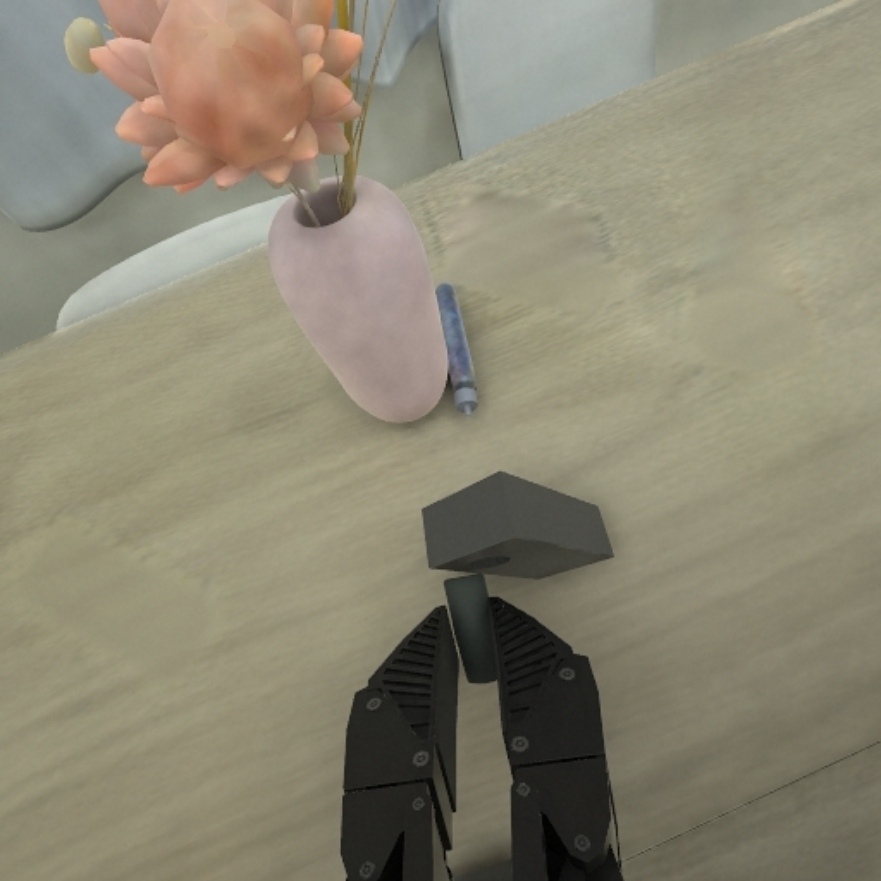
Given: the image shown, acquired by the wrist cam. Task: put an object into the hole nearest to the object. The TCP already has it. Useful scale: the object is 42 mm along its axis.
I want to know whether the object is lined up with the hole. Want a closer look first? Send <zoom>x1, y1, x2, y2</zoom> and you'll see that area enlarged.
<zoom>380, 520, 560, 700</zoom>
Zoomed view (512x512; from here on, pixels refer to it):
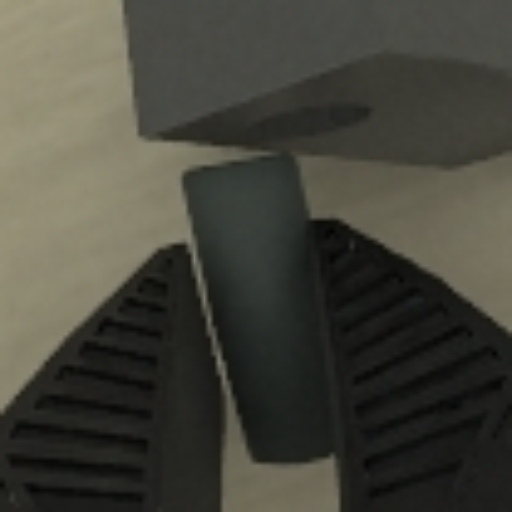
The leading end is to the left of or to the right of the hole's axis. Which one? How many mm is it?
Left, 11.6 mm
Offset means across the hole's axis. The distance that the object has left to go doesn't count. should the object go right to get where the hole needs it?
yes
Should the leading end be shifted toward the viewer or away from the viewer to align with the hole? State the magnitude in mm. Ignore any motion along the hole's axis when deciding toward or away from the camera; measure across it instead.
Can't tell exactly from this view: somewhere between 6.0 mm toward and 8.0 mm away. A closer look or another angle would help.
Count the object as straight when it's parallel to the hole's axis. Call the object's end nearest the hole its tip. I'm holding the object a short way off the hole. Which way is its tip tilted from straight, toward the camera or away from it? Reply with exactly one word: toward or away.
toward
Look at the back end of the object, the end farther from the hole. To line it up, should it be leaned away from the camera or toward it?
Toward it
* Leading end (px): (237, 160)
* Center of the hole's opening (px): (308, 122)
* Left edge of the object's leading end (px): (178, 170)
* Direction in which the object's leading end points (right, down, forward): [-0.17, -0.94, 0.30]
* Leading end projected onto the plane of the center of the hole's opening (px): (234, 139)
